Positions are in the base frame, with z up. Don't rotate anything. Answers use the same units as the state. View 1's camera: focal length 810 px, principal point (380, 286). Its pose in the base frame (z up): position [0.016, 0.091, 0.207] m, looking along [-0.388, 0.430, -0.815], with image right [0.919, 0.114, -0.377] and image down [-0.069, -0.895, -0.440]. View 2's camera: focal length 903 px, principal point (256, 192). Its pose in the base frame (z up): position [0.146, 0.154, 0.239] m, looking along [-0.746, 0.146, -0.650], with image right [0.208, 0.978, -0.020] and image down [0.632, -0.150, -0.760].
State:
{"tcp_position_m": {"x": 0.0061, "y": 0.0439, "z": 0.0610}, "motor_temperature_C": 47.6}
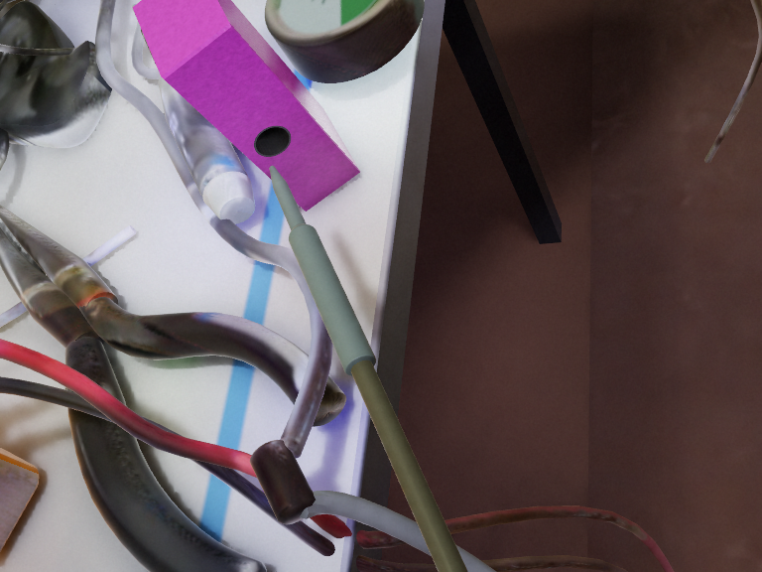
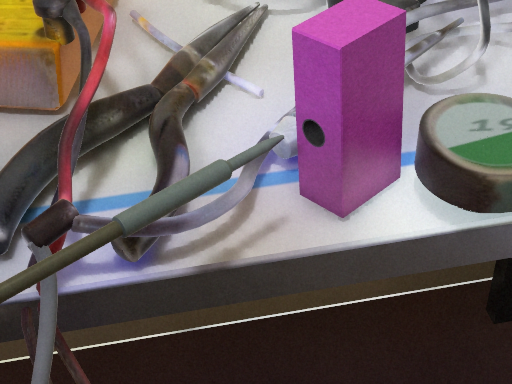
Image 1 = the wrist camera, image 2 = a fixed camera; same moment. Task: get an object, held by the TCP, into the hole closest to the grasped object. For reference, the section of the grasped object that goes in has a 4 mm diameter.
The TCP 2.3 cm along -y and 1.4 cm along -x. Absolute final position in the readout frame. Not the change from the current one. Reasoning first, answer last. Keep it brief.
Now at {"x": 0.0061, "y": 0.0439, "z": 0.0610}
Move by {"x": -0.0140, "y": -0.0230, "z": 0.0000}
x: 0.0061 - 0.0140 = -0.0079
y: 0.0439 - 0.0230 = 0.0209
z: 0.0610 + 0.0000 = 0.0610
=> {"x": -0.0079, "y": 0.0209, "z": 0.0610}

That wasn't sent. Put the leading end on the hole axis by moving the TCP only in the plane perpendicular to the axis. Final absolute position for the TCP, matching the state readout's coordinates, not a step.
{"x": 0.0084, "y": 0.0454, "z": 0.0573}
